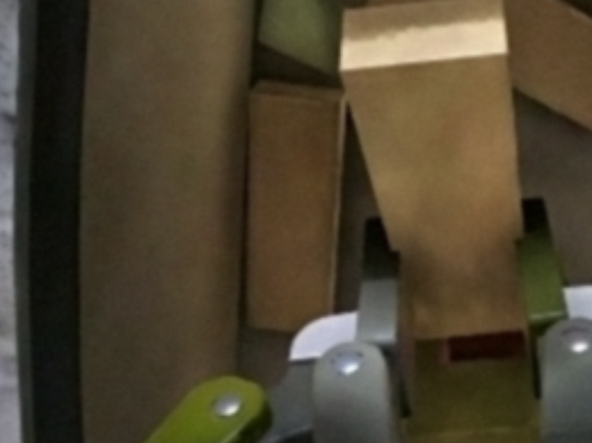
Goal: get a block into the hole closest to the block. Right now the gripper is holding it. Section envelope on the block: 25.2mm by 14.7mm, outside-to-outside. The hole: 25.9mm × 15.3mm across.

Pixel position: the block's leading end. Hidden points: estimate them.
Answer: (472, 308)
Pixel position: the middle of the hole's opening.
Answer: (493, 330)
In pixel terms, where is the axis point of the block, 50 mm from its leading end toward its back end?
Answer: (443, 148)
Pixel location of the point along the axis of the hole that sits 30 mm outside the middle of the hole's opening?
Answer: (487, 270)
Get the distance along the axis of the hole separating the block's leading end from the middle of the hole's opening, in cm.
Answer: 2.44 cm
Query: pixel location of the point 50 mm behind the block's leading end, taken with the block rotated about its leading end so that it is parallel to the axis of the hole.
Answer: (454, 173)
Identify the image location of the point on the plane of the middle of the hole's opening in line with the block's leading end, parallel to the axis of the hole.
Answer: (479, 353)
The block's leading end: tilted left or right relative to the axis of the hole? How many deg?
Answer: Right, 2°
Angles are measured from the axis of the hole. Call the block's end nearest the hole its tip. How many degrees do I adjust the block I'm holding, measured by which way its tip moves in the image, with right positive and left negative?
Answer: -2°
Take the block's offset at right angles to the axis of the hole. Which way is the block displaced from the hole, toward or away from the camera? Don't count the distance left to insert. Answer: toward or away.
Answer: toward
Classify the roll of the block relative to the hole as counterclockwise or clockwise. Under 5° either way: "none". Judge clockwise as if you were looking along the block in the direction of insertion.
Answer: none
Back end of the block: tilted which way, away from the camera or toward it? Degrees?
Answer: Away from the camera, 7°
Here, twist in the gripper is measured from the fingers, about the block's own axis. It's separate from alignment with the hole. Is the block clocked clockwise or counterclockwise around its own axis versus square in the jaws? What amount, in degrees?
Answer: Clockwise, 1°
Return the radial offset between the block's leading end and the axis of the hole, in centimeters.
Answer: 0.72 cm
